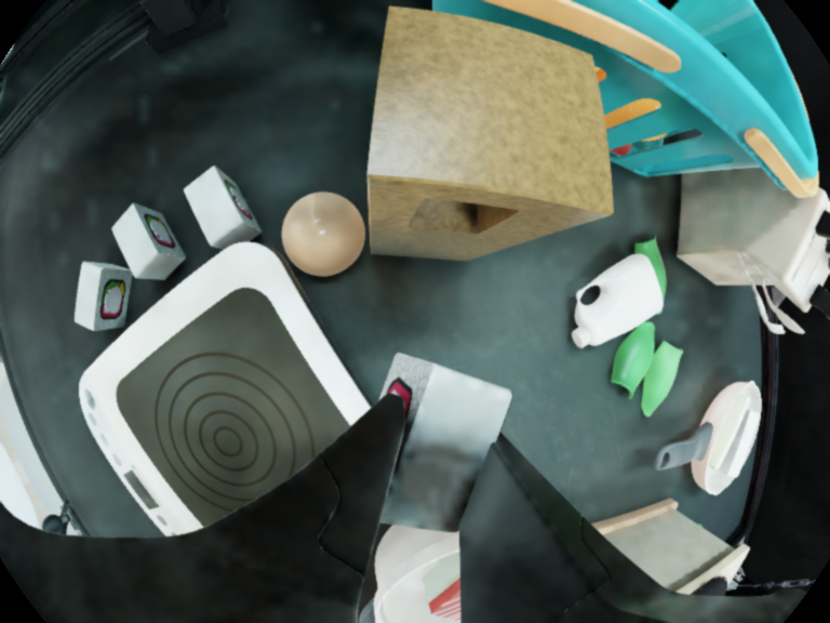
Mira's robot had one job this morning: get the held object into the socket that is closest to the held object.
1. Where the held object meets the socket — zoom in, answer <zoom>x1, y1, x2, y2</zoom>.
<zoom>270, 100, 760, 590</zoom>
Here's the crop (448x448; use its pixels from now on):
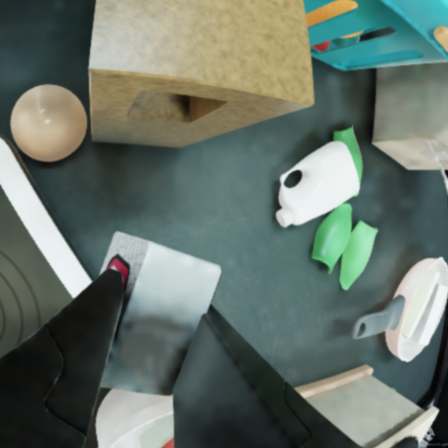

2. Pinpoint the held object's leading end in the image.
(163, 246)

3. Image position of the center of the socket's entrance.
(170, 109)

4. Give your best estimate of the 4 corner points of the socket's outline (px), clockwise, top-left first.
(139, 89), (230, 101), (190, 123), (125, 117)

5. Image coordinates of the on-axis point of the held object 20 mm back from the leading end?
(138, 315)

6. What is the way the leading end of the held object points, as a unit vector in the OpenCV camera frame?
[0.34, -0.93, 0.14]

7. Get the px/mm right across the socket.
3.5

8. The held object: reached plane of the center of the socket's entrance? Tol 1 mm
No

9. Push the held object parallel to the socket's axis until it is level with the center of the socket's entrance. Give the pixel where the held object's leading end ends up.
(171, 105)

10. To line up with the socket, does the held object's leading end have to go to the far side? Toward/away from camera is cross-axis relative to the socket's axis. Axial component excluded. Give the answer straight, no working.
Yes

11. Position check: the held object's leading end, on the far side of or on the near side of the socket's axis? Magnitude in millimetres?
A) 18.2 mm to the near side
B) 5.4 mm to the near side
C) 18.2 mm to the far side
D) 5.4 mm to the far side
B

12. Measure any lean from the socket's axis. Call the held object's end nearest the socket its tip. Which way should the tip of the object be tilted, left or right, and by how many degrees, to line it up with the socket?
Left, 15 degrees

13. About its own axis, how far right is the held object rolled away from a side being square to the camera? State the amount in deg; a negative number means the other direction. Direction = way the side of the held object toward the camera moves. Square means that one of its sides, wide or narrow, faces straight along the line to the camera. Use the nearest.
24

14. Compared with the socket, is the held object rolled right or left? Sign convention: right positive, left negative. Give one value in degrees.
9

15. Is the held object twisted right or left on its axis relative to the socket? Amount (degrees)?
9 degrees right

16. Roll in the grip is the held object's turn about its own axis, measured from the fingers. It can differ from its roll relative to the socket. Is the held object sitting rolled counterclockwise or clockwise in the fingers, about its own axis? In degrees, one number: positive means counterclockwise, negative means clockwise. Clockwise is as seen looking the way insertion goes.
-10

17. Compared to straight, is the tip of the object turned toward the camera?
No

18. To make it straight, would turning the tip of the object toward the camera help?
Yes
